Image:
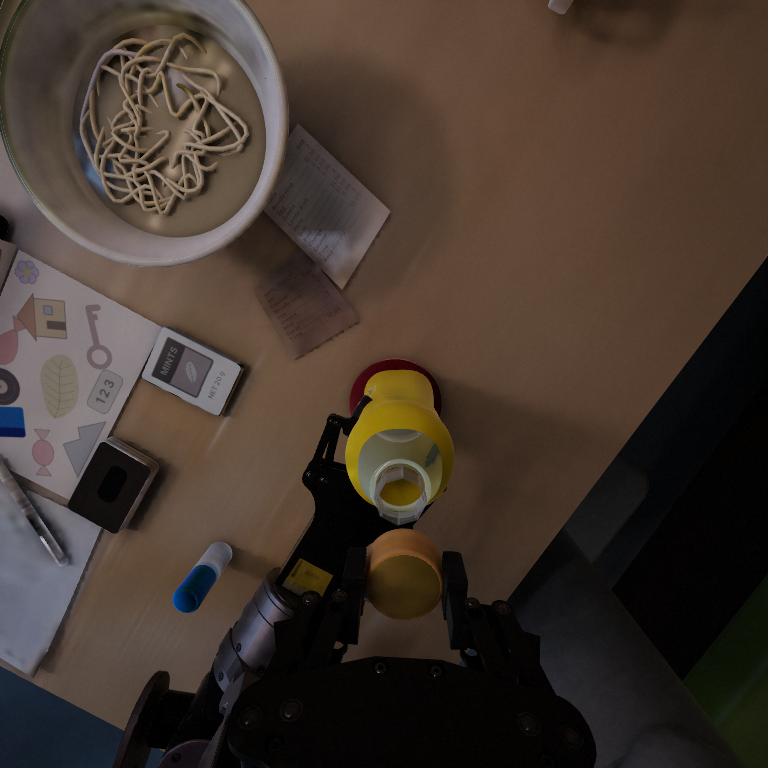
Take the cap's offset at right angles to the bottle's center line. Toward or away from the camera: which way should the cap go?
Toward the camera
